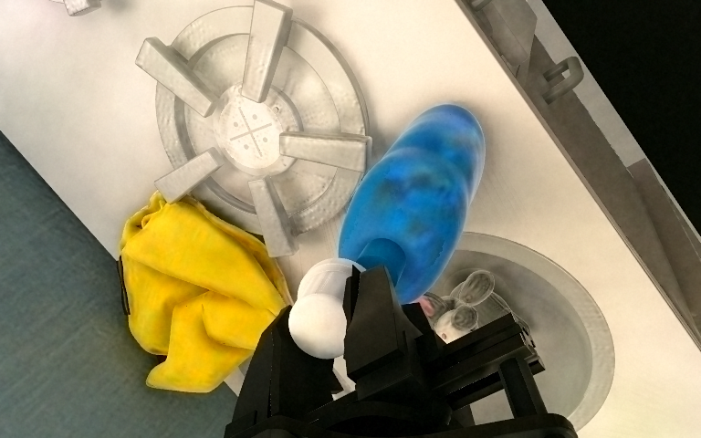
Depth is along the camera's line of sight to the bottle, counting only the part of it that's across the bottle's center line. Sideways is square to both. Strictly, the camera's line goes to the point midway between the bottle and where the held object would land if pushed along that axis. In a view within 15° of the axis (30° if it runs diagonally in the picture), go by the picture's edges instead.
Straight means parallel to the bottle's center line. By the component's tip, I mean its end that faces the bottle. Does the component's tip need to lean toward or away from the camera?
It needs to lean toward the camera.

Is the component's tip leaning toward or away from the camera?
It's leaning away from the camera.

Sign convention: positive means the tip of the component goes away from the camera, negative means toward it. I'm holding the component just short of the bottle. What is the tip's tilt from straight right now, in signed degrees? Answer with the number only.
13

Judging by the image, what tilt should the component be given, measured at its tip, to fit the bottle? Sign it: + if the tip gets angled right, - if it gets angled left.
2°

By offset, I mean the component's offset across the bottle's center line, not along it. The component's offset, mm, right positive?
-6.3 mm

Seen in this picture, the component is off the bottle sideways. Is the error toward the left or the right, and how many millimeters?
Toward the left, 6.3 mm

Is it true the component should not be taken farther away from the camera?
Yes

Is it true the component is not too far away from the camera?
No
